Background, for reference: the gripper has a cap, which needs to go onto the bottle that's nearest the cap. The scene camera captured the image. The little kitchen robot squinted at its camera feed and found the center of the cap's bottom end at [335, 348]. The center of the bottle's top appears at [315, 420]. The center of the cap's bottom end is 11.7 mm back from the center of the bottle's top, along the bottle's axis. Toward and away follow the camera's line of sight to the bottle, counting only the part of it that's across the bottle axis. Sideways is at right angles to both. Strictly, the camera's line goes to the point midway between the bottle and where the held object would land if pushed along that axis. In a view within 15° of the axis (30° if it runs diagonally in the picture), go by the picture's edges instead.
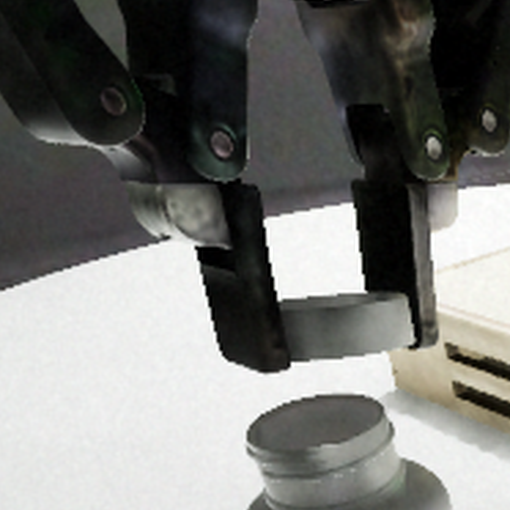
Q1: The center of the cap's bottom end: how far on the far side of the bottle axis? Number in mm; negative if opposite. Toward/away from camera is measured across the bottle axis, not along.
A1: 13.7

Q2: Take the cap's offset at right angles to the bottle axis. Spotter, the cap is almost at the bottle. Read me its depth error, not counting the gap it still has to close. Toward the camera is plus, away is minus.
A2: -13.7 mm

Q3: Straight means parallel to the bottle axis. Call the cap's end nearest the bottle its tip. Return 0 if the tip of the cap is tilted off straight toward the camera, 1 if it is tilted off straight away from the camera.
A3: 0

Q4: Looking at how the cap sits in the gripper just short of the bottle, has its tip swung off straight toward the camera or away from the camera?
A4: Its tip has swung 10° toward the camera.
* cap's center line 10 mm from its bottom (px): [326, 305]
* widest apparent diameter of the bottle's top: 142 px
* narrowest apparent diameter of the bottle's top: 54 px
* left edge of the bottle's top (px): [244, 435]
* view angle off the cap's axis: 83°
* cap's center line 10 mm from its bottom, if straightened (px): [323, 307]
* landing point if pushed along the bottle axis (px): [348, 392]
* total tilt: 11°
